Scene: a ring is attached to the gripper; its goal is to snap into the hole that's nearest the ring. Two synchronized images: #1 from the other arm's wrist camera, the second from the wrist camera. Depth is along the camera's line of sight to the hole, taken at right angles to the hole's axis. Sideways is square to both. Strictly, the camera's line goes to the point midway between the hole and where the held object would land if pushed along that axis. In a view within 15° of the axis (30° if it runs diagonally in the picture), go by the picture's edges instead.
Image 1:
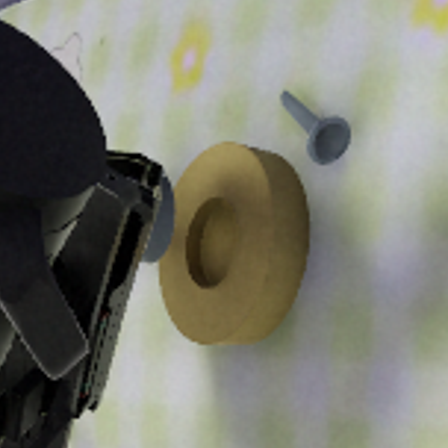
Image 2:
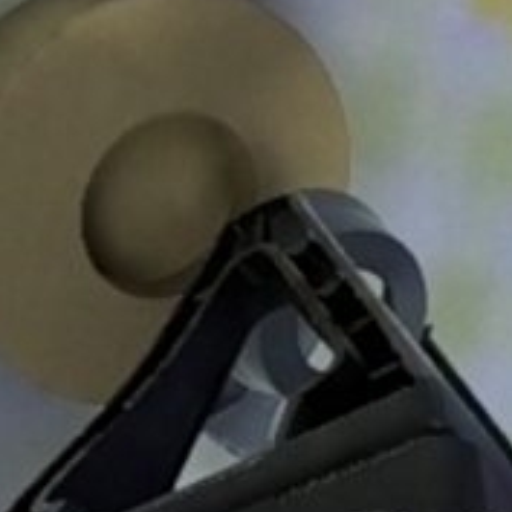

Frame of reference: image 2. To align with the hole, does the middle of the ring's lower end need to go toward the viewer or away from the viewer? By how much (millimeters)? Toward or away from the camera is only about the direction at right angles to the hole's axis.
7 mm toward
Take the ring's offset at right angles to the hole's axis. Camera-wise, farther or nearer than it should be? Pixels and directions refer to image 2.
Farther
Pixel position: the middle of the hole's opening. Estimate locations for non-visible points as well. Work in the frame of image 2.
(173, 206)
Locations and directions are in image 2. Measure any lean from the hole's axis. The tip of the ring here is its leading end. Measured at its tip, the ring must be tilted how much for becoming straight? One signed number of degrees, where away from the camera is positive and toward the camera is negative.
-7°
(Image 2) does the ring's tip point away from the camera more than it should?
yes
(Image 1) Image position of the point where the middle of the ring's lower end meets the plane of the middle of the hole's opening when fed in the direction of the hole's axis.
(215, 225)
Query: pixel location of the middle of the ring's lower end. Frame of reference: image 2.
(302, 291)
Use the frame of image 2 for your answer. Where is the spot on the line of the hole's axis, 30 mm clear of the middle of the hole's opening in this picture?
(255, 260)
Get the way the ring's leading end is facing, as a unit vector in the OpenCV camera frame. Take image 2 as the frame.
[-0.48, -0.25, 0.84]
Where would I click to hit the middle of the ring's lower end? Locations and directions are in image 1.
(151, 216)
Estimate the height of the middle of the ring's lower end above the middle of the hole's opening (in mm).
36
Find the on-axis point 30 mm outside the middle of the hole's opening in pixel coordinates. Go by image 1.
(158, 235)
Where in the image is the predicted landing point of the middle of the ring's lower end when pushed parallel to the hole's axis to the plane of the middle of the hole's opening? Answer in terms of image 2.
(199, 223)
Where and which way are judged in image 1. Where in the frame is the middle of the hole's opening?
(210, 242)
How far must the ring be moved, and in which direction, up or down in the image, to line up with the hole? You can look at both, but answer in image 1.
7 mm down
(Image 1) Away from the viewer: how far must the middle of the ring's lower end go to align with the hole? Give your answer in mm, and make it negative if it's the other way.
2
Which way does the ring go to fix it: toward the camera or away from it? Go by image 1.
Away from the camera, 2 mm.
